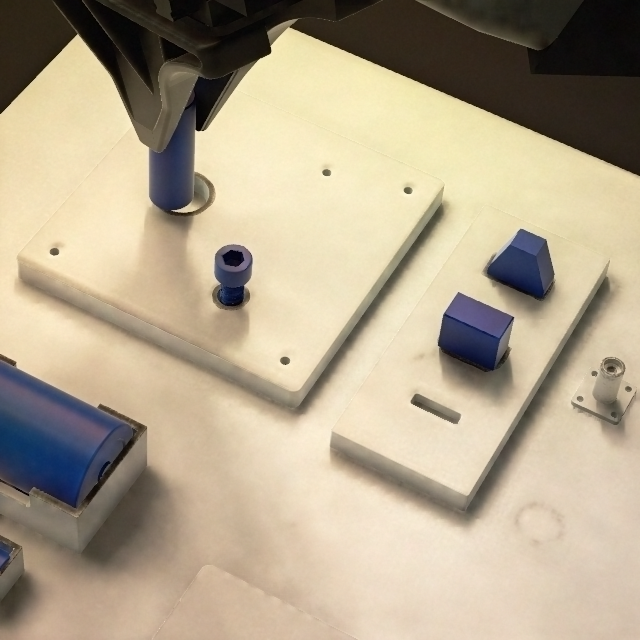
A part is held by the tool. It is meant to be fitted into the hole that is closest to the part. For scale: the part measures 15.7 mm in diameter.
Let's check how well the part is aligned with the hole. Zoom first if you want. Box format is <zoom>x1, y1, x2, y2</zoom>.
<zoom>90, 100, 270, 280</zoom>
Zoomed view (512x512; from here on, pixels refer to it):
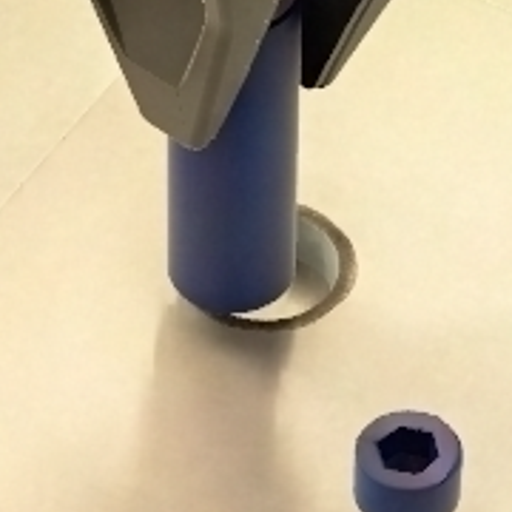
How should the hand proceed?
Shift the part 4.0 mm right and 5.0 mm away from the camera. Then guide it straight in.
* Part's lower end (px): (231, 268)
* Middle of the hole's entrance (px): (264, 264)
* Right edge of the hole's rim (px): (340, 265)
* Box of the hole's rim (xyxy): [188, 209, 339, 320]
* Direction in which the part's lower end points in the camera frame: [-0.07, 0.61, 0.79]
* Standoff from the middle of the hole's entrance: 4.8 mm
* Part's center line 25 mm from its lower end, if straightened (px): (232, 126)
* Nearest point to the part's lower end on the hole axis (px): (264, 238)
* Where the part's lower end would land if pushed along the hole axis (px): (231, 294)
